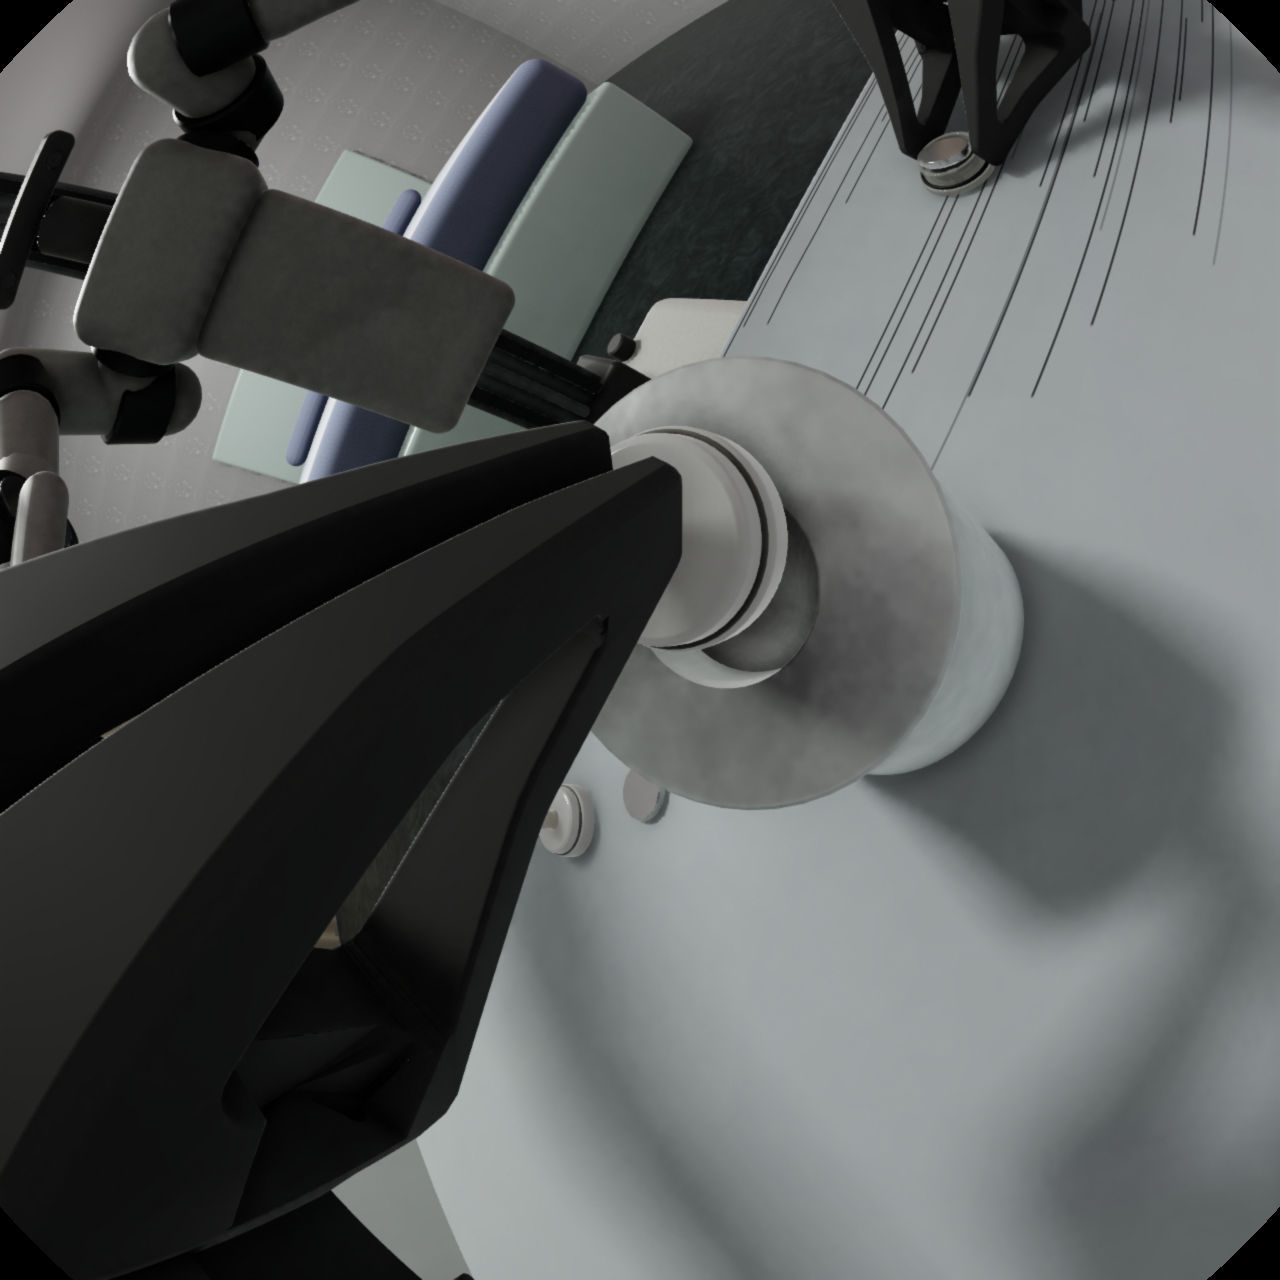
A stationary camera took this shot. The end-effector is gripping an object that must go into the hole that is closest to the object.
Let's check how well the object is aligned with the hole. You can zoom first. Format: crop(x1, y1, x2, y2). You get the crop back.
crop(480, 260, 960, 740)
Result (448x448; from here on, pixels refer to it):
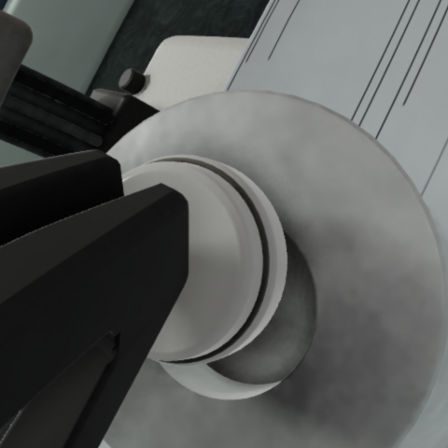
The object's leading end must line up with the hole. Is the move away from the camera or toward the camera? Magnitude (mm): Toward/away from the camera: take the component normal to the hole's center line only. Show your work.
Leading end at (191, 260), hole at (222, 304)
Gap along the axis ≈ 7.1 mm
Pushed straight in, it lands at (211, 261)
Its miss has a component of 10.1 px away from the camera
Scale that way ≈ 5.86 px/mm
Offset = 10.1 / 5.86 = 1.7 mm
Final answer: Toward, 1.7 mm
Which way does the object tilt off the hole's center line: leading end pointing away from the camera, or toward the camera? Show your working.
If it were straight, the object would be seen about 26° from end-on
It's seen about 28° from end-on
Its rear end leans 28 - 26 = 2° away from the camera, so its leading end points toward the camera
Final answer: Toward
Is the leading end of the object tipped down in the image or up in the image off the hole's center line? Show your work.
Leading end at (191, 260)
10 mm back along its center line: (155, 261)
If it were straight, that would be at (157, 257)
The difference has a component of 3.8 px down in the image
At about 7.67 px/mm, that's 3.8 / 7.67 = 0.5 mm
Its rear end leans asin(0.5 / 10) = 3° that way, so its leading end points up in the image
Final answer: Up
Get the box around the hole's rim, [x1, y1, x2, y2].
[139, 208, 316, 399]
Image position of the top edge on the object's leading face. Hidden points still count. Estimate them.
(185, 159)
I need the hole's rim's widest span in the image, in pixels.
192 px
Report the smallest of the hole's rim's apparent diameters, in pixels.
176 px
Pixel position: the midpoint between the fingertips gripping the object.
(148, 210)
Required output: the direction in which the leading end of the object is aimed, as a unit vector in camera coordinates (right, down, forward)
[0.53, -0.17, 0.83]
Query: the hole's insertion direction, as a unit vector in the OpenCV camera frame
[0.50, -0.12, 0.85]
